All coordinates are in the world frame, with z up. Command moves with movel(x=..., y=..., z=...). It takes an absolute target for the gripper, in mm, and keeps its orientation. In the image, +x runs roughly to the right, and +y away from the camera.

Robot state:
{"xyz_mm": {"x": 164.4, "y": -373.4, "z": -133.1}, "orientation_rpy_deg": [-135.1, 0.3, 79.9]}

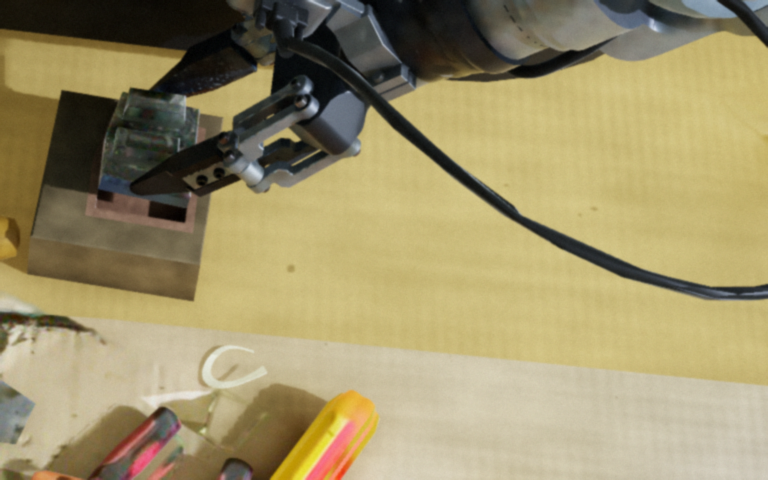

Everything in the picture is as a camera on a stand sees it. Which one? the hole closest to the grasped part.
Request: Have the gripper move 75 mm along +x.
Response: movel(x=239.4, y=-373.4, z=-133.1)
